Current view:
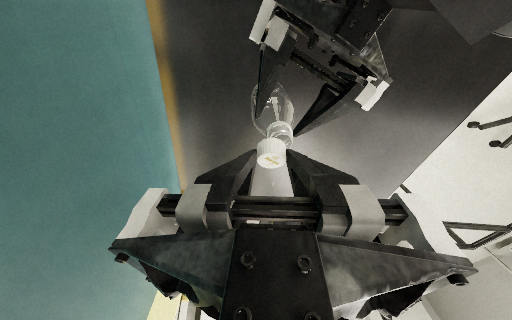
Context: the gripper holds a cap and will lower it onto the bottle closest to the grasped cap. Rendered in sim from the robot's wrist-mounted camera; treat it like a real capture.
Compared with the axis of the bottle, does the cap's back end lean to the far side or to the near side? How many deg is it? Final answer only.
17 degrees to the far side

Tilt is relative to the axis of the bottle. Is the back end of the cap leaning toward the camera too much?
No

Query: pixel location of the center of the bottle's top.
[281, 143]

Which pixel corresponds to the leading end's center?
[271, 147]

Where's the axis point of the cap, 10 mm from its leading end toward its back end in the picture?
[271, 154]

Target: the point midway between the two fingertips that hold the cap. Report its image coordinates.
[271, 150]

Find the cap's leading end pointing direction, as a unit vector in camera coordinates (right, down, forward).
[0.05, -0.83, 0.56]

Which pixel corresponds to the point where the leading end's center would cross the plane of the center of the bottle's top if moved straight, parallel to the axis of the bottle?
[270, 144]

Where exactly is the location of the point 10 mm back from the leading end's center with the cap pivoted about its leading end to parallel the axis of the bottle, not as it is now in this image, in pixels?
[272, 152]
